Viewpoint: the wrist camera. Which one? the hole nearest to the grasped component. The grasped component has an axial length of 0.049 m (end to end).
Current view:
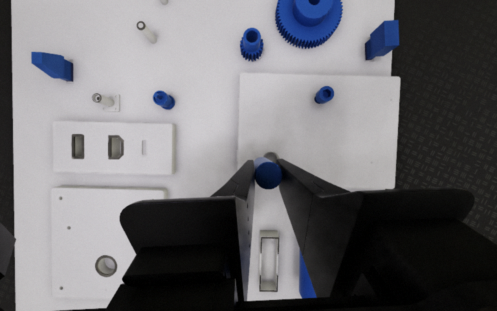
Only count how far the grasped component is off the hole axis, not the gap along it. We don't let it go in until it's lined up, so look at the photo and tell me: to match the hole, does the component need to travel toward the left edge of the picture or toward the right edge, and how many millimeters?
Toward the right edge, 9.7 mm
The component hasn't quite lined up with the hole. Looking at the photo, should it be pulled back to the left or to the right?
It should be pulled back to the right.
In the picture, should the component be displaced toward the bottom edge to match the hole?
No
